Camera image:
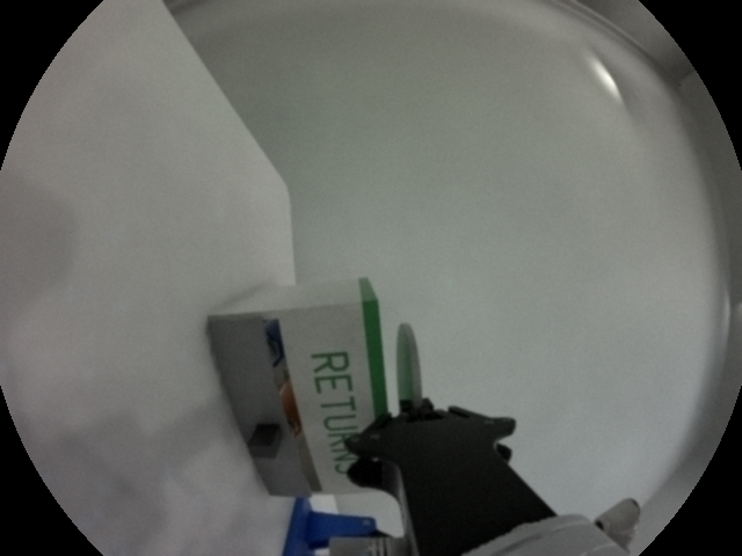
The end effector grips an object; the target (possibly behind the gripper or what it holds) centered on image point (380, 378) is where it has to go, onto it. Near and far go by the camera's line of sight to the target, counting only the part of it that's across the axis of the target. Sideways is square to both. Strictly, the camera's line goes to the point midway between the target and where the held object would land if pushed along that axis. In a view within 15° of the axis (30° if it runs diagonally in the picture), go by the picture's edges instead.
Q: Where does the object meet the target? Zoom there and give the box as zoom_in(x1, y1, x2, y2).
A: zoom_in(190, 106, 640, 556)
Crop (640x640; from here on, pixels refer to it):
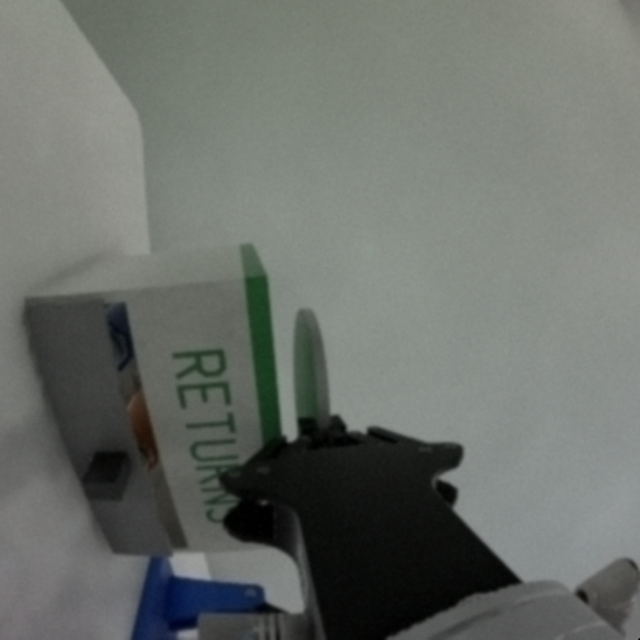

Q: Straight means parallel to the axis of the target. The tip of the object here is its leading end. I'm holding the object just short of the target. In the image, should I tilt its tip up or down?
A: Down

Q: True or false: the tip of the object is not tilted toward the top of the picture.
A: False

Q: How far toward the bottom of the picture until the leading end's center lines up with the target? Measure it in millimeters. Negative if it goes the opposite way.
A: -6.7

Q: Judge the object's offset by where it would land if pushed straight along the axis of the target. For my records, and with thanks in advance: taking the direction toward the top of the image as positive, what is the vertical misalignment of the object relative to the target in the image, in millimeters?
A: -6.7 mm

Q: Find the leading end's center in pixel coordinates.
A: (303, 394)

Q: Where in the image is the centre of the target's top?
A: (271, 387)

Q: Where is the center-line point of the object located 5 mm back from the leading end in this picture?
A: (311, 393)

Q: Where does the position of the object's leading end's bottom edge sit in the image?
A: (307, 477)

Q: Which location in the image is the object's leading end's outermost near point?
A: (316, 393)

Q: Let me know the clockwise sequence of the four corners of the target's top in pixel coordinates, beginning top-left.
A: (252, 242), (267, 274), (292, 546), (272, 438)

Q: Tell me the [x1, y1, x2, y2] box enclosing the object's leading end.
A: [293, 309, 318, 478]

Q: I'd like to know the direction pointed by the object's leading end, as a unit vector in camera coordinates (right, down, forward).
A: [-1.00, 0.04, -0.02]

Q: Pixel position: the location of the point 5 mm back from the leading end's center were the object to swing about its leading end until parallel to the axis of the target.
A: (311, 392)

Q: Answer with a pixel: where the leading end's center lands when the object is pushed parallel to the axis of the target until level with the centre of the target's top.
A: (273, 398)
